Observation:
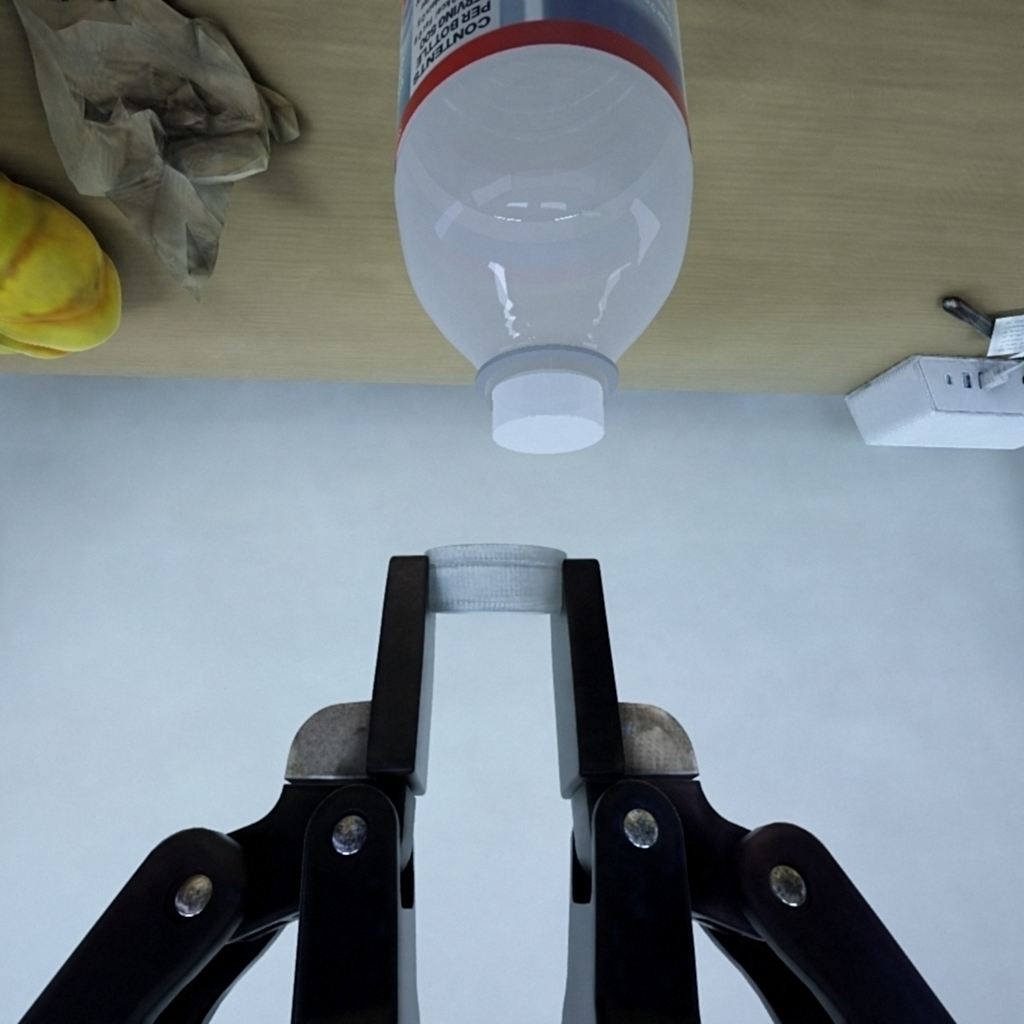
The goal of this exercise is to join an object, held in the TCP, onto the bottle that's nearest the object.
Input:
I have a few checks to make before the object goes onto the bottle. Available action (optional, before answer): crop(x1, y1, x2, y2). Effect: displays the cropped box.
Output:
crop(280, 340, 690, 750)
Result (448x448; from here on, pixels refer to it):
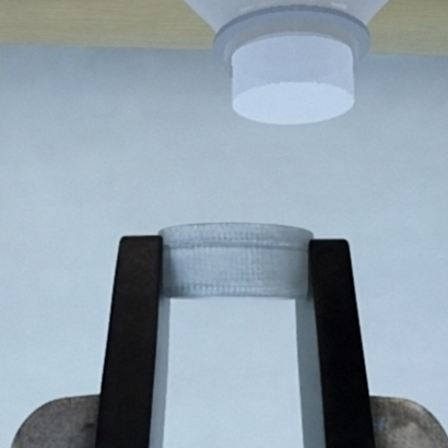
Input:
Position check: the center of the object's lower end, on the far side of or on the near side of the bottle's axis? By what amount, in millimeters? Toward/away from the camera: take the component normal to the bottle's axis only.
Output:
far side, 3.9 mm
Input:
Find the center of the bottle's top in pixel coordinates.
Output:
(292, 105)
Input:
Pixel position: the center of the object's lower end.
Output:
(235, 233)
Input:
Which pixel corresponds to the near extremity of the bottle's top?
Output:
(295, 81)
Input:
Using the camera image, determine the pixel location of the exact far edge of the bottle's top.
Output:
(290, 125)
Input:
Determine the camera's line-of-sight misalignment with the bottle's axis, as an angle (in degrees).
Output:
69.6°
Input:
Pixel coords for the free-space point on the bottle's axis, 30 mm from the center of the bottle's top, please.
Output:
(297, 271)
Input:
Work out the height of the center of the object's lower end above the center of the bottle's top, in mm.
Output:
22.8 mm
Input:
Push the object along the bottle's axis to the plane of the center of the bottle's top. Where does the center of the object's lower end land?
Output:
(235, 114)
